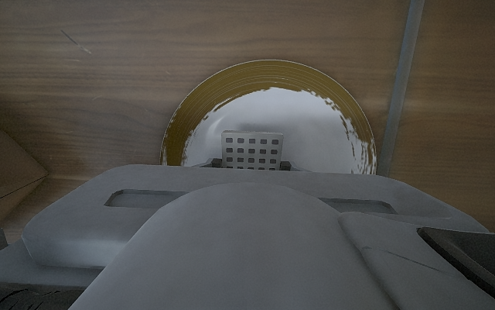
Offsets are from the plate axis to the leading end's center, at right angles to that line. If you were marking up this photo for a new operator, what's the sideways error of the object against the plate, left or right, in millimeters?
Left, 15.8 mm

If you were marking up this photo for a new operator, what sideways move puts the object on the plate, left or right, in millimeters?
Right, 15.8 mm

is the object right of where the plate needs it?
no

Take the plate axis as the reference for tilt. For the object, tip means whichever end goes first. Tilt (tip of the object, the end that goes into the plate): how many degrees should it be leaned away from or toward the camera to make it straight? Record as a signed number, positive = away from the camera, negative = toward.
13°

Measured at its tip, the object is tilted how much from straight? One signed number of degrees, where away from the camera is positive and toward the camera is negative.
-13°

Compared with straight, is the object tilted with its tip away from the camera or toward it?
It's tilted with its tip toward the camera.

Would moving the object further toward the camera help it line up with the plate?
No

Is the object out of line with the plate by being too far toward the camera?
Yes
